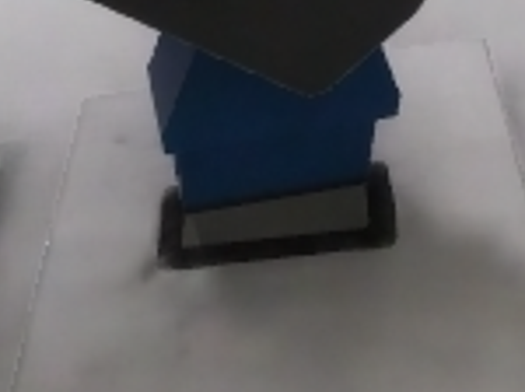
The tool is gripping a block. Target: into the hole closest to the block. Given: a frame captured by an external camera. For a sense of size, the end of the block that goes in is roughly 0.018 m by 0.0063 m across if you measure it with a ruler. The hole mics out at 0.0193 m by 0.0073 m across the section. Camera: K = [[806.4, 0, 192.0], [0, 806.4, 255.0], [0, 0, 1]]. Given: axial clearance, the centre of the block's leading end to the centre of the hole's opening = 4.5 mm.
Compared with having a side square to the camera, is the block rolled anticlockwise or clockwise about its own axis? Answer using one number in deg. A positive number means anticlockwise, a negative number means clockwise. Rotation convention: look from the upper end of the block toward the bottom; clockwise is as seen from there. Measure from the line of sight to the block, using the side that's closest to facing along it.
14
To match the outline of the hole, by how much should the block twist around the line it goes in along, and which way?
Clockwise, 13°.
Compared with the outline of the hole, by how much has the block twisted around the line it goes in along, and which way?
Anticlockwise, 13°.
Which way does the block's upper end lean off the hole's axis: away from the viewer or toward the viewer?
Toward
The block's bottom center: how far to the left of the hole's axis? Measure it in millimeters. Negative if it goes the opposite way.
-1
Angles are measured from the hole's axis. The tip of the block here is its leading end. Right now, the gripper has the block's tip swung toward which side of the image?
Left
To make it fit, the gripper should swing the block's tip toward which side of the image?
Right
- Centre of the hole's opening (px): (271, 211)
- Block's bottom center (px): (268, 176)
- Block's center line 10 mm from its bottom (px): (270, 100)
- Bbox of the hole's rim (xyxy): [178, 175, 368, 248]
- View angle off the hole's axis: 44°
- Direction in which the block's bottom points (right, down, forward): [0.06, 0.59, 0.80]
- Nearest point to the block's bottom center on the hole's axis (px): (264, 180)
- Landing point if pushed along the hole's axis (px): (276, 207)
